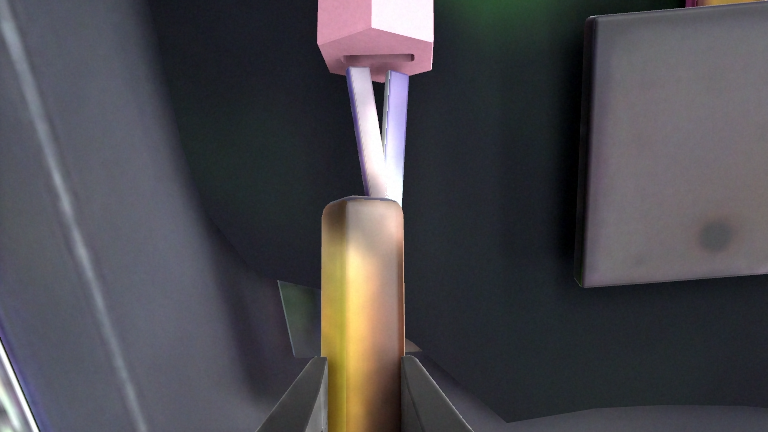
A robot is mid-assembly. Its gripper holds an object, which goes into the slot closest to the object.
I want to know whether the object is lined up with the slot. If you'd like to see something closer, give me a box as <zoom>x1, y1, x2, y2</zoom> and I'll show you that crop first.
<zoom>240, 20, 510, 290</zoom>
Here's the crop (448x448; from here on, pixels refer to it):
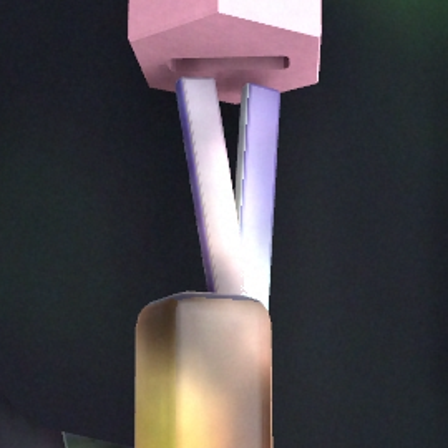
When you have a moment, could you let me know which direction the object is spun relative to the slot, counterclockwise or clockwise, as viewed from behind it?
Clockwise
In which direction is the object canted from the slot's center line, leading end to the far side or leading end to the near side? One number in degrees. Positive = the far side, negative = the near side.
-1
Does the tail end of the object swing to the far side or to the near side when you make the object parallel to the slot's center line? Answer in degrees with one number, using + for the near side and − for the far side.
1
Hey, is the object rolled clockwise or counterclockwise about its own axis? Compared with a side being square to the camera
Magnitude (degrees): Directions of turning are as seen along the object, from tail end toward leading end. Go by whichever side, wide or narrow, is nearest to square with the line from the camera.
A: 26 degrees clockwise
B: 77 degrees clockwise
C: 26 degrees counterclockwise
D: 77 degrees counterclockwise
A
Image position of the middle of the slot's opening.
(228, 63)
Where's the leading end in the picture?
(229, 80)
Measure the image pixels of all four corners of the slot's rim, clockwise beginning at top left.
(165, 58), (289, 55), (289, 68), (170, 71)
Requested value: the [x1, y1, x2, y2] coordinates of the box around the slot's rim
[165, 55, 289, 71]
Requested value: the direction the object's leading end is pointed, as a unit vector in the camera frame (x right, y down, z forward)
[0.00, -0.99, 0.11]
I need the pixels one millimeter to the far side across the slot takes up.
2.9
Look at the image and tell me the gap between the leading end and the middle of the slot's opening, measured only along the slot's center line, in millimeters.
2.5
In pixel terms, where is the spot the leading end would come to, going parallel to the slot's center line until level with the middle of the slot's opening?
(229, 65)
